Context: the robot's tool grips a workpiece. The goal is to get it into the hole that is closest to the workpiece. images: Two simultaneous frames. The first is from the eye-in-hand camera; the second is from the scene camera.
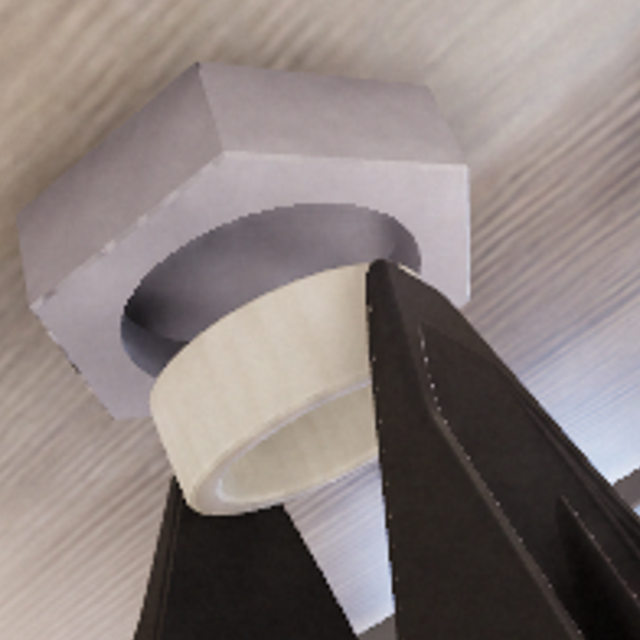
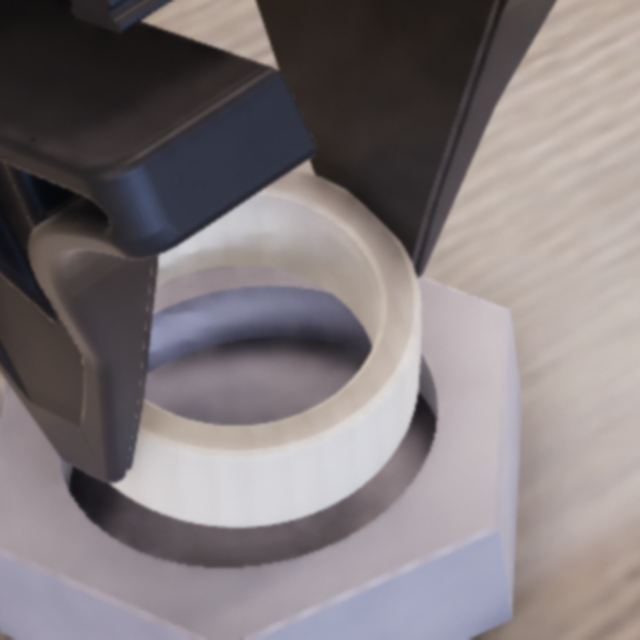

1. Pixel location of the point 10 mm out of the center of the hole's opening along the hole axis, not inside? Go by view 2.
(235, 364)
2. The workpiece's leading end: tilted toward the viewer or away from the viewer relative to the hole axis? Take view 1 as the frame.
Toward
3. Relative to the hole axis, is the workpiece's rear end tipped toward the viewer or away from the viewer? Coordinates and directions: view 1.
Away
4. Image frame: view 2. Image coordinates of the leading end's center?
(238, 377)
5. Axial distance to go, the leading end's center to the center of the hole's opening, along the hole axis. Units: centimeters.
0.78 cm
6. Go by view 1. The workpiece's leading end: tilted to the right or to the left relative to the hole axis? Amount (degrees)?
Left, 7.7°
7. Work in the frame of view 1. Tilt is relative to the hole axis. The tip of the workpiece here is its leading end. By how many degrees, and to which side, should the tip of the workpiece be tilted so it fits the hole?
7.7° to the right
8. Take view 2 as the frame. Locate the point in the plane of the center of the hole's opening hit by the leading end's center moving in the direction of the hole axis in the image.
(247, 422)
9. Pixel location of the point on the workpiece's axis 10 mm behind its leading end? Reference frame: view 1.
(319, 411)
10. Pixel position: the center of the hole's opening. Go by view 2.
(246, 422)
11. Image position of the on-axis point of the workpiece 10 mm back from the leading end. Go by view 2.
(238, 328)
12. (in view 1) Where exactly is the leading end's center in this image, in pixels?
(289, 349)
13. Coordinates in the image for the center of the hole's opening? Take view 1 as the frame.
(275, 305)
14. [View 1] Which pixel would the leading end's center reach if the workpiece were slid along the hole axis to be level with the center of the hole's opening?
(275, 305)
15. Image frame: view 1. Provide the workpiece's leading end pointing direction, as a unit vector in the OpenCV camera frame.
[-0.43, -0.80, 0.42]
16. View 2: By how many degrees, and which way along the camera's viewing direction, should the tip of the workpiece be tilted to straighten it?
9.7° toward the camera
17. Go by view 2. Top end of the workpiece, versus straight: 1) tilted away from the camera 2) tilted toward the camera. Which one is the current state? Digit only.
2
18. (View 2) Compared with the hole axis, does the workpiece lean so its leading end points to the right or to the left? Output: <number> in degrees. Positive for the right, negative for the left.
-5.7
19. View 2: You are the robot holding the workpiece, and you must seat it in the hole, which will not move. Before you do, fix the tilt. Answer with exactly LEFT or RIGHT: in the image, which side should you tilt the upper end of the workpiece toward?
LEFT
